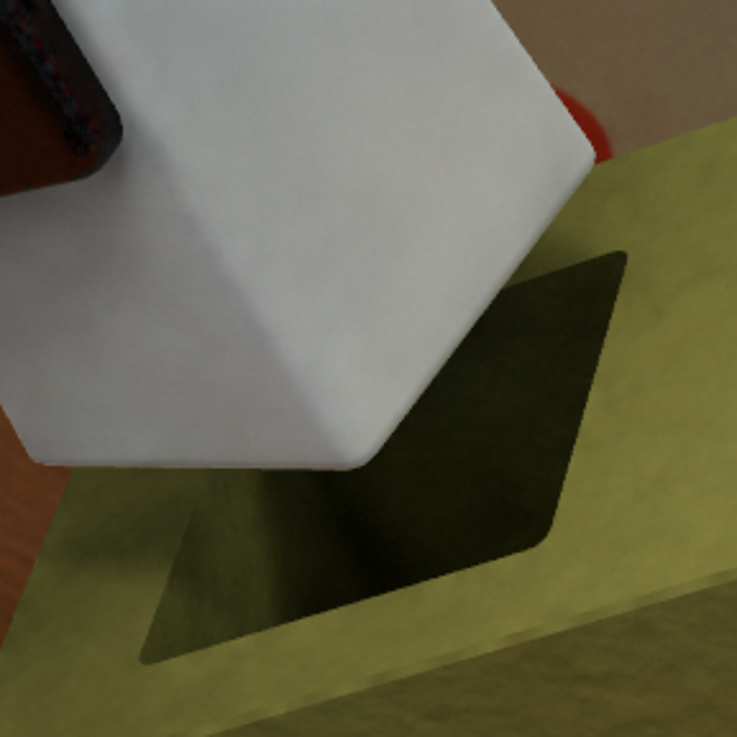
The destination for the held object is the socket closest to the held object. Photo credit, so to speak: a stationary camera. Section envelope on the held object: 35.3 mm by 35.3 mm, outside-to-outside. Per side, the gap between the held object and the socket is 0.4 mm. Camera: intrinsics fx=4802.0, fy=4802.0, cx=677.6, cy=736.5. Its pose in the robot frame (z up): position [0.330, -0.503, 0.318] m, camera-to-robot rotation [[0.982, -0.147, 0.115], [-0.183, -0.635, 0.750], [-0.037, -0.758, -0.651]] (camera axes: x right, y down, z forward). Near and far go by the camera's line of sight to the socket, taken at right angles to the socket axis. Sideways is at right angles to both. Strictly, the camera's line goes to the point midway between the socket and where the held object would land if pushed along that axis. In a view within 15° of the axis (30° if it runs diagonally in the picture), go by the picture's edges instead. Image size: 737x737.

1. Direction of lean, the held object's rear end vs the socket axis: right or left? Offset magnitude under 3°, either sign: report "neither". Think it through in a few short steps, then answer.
Leading end at (318, 315)
20 mm back along its center line: (188, 108)
If it were straight, that would be at (180, 110)
The difference has a component of 8.2 px right
At about 13.73 px/mm, that's 8.2 / 13.73 = 0.6 mm
Its rear end leans asin(0.6 / 20) = 2° that way, so its leading end points left
Answer: neither
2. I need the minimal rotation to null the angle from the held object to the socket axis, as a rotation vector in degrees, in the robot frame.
[-1, -2, 0]
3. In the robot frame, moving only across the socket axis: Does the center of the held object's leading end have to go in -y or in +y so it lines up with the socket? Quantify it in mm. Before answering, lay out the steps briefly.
Move right ≈ -1.6 mm, along [0.90, 0.21, 0.38]
Move away from the camera ≈ -0.3 mm, along [-0.15, 0.97, -0.20]
y: -1.6 × 0.21 + -0.3 × 0.97 = -0.6 mm
Answer: -y, 0.6 mm
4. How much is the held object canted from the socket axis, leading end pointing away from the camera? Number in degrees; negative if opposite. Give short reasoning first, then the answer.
If it were straight, the held object would be seen about 63° from end-on
It's seen about 62° from end-on
Its rear end leans 63 - 62 = 1° toward the camera, so its leading end points away from the camera
Answer: 1
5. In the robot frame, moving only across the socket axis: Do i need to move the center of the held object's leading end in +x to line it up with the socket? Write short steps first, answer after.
Move right ≈ -1.6 mm, along [0.90, 0.21, 0.38]
Move away from the camera ≈ -0.3 mm, along [-0.15, 0.97, -0.20]
x: -1.6 × 0.9 + -0.3 × -0.15 = -1.4 mm
Answer: No
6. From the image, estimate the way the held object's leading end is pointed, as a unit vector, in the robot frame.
[0.38, -0.11, -0.92]
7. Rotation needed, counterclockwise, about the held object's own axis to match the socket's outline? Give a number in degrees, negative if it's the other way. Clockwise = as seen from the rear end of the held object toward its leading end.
22
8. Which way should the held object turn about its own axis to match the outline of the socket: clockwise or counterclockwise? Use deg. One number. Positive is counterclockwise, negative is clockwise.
22
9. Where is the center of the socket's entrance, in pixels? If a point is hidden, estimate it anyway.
(386, 454)
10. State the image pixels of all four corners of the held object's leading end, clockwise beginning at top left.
(273, 171), (609, 157), (367, 477), (29, 472)
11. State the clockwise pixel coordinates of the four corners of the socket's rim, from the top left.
(243, 374), (631, 245), (546, 544), (134, 670)
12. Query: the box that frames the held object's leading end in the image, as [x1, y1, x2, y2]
[29, 157, 609, 477]
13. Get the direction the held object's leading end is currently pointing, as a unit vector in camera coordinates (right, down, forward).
[0.43, 0.71, 0.56]
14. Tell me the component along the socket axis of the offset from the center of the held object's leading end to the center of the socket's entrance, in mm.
12.9 mm
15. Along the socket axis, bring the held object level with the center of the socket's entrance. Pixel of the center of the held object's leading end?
(402, 441)
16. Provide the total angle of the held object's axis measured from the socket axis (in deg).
2°
